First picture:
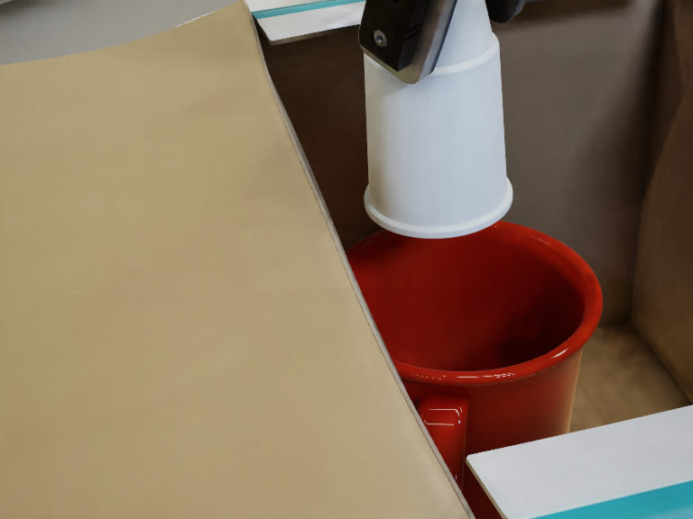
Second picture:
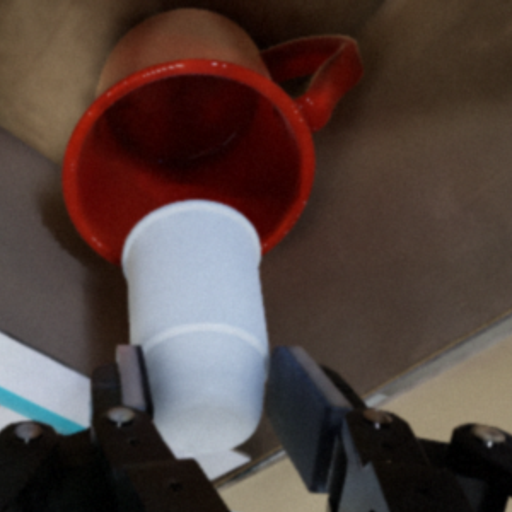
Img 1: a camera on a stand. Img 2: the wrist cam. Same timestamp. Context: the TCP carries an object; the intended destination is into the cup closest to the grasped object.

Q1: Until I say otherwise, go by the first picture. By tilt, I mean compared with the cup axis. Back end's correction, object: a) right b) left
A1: a
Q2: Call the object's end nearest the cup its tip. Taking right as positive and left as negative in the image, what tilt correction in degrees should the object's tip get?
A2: -2°
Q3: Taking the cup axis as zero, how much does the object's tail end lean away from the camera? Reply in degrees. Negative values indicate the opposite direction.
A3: 0
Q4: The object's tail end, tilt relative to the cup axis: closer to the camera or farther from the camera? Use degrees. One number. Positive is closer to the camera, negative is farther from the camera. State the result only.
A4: 0
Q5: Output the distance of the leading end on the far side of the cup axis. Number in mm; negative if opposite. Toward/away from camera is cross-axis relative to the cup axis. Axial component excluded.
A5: 3
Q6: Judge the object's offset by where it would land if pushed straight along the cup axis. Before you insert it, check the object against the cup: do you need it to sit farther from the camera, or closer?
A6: Closer
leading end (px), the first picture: (438, 201)
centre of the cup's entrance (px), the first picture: (459, 288)
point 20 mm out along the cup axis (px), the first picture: (459, 236)
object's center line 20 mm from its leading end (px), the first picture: (435, 144)
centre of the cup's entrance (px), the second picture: (184, 187)
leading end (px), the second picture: (189, 255)
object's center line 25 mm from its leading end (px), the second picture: (194, 305)
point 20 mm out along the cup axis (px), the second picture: (185, 218)
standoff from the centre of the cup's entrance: 31 mm
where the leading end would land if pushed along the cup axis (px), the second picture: (187, 204)
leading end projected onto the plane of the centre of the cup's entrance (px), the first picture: (438, 283)
